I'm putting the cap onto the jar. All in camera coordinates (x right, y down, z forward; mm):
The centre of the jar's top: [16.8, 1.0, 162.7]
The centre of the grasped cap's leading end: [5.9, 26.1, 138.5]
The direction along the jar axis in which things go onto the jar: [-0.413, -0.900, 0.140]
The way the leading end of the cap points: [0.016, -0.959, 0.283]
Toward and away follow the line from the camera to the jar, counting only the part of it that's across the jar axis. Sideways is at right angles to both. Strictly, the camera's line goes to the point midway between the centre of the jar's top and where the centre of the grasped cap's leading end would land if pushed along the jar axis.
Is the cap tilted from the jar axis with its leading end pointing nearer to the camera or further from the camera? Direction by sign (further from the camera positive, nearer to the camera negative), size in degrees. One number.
11
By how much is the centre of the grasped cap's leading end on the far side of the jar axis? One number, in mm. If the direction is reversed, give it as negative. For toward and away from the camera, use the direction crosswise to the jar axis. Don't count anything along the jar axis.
-22.0
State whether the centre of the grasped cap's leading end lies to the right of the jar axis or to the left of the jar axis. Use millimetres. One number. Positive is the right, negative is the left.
-19.7
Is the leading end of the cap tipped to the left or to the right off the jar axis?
right
